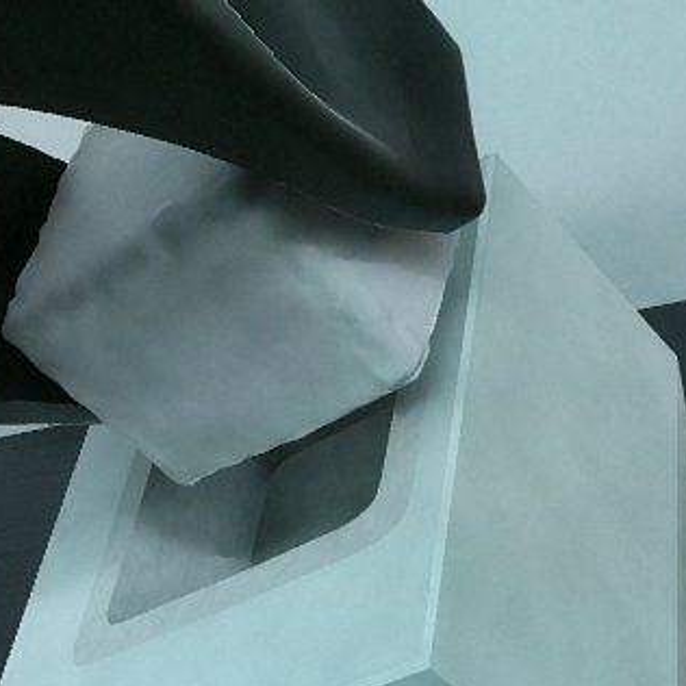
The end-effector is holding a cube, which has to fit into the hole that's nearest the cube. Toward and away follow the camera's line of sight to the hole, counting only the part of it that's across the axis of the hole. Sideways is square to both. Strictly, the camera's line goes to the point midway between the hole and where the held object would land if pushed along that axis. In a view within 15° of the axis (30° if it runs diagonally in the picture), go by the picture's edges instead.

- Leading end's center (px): (337, 326)
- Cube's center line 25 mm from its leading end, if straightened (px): (161, 159)
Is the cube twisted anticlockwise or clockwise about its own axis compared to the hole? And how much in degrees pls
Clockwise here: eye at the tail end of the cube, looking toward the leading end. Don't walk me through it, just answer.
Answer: Clockwise, 3 degrees
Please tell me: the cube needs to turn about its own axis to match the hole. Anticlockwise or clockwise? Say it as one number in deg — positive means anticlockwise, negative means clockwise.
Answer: +3
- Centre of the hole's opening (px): (262, 437)
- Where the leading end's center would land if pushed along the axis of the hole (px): (351, 340)
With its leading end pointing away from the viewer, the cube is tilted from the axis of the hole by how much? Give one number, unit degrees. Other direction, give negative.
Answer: -1
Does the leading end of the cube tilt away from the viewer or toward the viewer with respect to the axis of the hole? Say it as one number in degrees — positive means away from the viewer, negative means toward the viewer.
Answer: -1
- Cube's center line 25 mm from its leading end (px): (159, 160)
